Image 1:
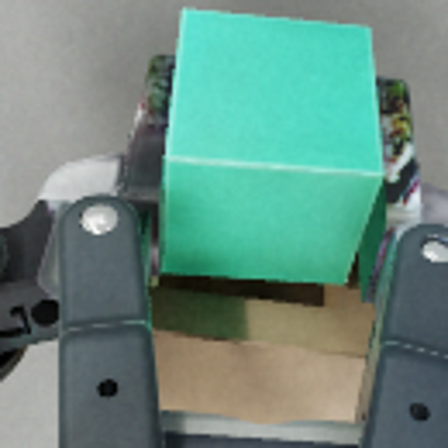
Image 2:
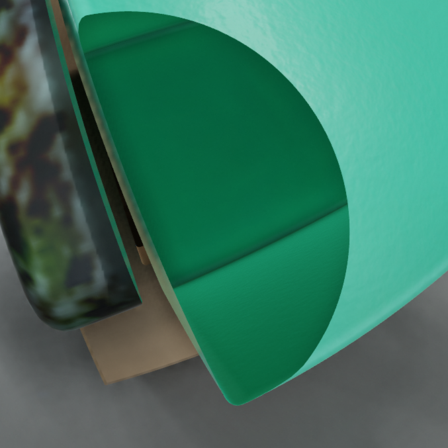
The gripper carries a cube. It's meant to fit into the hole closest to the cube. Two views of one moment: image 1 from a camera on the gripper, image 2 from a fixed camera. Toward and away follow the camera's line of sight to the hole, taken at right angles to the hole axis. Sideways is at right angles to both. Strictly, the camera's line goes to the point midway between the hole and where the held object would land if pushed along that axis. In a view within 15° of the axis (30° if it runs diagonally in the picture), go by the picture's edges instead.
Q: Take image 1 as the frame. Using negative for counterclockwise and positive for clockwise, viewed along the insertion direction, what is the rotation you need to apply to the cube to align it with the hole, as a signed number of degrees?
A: +3.9°
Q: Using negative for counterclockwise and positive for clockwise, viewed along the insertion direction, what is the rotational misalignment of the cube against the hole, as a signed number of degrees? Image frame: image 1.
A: -3.9°
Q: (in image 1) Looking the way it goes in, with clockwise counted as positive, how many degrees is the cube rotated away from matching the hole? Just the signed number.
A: -3.9
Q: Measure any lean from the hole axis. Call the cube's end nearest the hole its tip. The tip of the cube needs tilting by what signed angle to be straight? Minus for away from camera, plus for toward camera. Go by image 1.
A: +6.7°
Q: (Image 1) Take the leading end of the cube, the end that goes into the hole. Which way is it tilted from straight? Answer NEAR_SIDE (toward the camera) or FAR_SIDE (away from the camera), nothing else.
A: FAR_SIDE
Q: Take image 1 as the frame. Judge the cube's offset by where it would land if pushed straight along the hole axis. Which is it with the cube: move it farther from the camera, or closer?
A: Move it closer to the camera, 2.1 mm.
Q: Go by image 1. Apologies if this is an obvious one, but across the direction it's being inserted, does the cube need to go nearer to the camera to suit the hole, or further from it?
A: nearer
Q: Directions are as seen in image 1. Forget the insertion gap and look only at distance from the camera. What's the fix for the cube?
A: Move it toward the camera.
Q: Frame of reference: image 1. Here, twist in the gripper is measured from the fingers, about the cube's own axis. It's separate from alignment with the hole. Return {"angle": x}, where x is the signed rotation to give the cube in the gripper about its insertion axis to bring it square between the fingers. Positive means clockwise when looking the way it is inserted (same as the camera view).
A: {"angle": 1.7}
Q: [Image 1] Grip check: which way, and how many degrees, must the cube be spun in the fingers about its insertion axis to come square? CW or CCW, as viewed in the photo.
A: CW 1.7°
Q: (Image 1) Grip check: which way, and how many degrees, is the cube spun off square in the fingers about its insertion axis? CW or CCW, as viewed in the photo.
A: CCW 1.7°
